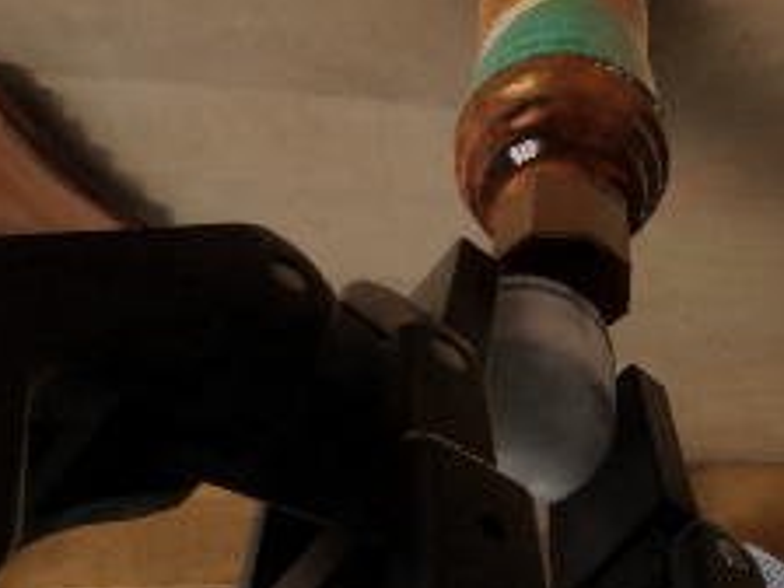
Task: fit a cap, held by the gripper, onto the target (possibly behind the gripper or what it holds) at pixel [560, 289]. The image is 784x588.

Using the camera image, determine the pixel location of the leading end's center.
(520,360)
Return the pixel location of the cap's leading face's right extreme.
(614,363)
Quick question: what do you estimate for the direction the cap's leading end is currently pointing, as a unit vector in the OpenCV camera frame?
[-0.05, -0.33, 0.94]
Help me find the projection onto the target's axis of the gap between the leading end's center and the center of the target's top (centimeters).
0.9
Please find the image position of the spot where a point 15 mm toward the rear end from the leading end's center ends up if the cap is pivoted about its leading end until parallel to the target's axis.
(516,429)
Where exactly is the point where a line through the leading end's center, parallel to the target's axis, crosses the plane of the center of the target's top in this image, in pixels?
(523,322)
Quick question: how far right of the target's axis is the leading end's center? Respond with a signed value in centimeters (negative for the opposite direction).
-0.6
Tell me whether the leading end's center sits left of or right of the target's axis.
Left
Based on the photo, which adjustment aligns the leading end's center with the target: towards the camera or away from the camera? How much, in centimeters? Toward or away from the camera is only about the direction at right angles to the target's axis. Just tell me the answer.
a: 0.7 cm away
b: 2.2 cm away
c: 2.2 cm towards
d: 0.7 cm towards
d
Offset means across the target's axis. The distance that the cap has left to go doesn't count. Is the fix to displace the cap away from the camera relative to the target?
No
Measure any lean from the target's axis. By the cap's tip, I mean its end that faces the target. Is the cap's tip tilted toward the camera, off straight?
No.
